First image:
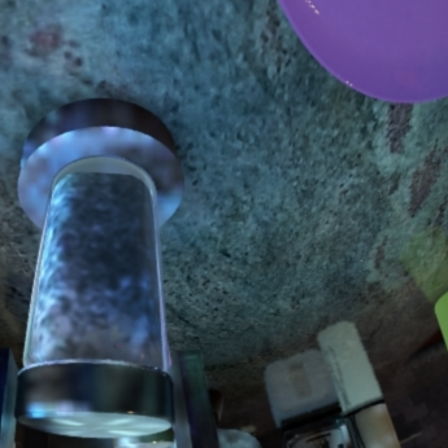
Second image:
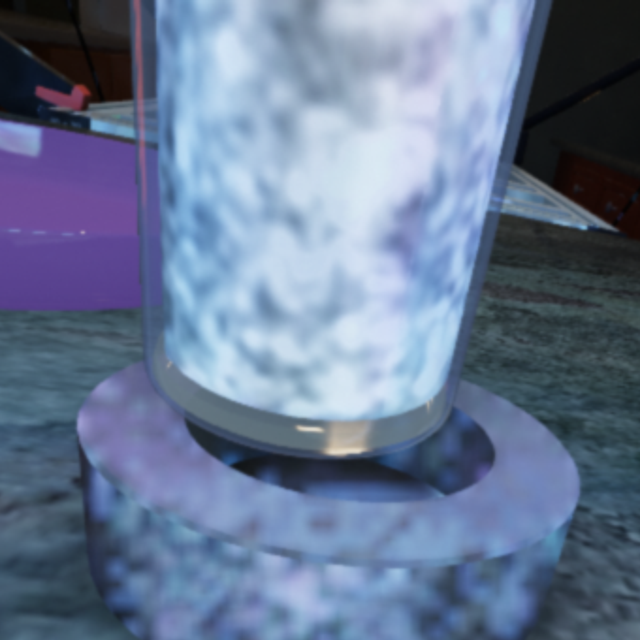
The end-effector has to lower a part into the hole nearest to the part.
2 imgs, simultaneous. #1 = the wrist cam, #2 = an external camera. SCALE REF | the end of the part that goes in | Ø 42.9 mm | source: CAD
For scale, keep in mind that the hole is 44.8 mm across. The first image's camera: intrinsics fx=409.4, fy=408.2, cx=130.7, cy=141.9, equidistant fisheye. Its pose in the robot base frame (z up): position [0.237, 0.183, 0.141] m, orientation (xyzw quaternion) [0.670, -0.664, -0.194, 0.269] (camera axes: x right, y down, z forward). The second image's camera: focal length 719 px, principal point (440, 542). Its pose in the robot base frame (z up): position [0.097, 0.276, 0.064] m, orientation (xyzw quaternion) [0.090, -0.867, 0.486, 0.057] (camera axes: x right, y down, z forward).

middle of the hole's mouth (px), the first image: (101, 195)
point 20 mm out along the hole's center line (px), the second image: (364, 286)
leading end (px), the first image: (102, 191)
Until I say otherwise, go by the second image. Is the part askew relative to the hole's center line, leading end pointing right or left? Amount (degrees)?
0.8° left
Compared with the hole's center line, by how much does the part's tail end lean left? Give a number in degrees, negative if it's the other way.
-0.8
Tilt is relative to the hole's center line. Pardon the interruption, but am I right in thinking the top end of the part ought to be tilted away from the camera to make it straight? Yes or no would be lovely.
Yes
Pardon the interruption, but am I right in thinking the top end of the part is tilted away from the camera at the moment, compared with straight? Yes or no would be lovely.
No
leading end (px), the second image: (304, 388)
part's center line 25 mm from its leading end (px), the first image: (100, 241)
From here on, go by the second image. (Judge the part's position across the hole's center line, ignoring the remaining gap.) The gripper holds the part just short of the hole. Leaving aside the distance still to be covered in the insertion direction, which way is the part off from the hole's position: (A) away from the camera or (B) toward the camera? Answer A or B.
A
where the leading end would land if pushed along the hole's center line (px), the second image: (302, 414)
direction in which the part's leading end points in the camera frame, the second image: [-0.21, 0.78, 0.59]
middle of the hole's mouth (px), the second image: (346, 424)
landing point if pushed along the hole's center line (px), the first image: (102, 184)
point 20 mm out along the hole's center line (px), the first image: (104, 232)
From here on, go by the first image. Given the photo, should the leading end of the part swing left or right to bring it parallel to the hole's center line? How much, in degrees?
4.8° left
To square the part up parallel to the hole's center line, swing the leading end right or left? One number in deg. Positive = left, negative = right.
+4.8
